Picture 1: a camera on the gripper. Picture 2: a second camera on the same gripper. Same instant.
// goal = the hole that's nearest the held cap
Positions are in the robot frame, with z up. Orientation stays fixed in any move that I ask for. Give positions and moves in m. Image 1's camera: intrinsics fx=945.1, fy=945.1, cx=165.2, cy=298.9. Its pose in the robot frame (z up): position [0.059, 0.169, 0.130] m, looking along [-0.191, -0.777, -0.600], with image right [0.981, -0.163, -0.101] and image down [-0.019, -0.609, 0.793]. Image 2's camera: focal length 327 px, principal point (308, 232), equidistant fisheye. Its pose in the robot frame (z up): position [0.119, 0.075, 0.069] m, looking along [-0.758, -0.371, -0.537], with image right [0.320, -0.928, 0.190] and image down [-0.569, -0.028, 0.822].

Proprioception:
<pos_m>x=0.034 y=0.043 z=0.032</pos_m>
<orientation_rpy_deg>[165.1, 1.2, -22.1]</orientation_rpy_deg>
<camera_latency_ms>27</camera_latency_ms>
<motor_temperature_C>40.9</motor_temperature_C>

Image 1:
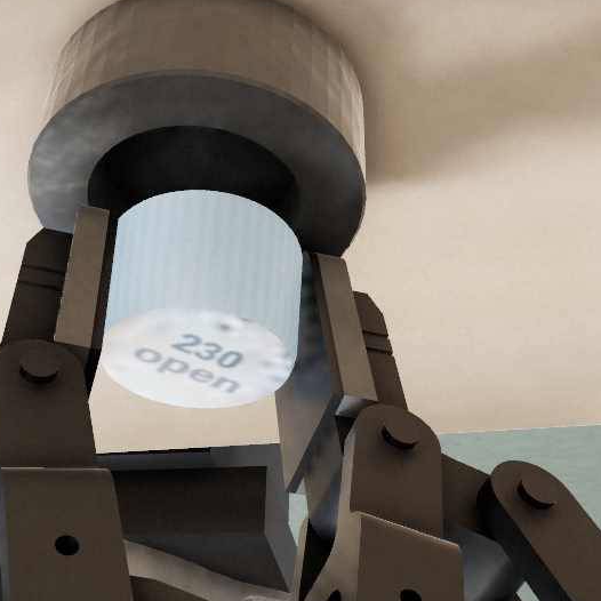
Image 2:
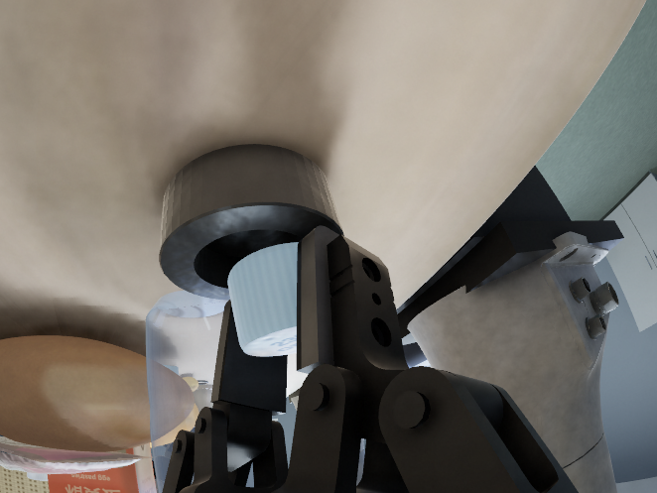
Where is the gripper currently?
x=0.034 y=0.043 z=0.032
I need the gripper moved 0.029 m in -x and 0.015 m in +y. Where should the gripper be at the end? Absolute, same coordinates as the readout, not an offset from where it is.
x=0.005 y=0.058 z=0.032
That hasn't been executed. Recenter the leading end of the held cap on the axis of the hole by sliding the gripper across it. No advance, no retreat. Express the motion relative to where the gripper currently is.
x=-0.001 y=0.009 z=0.000
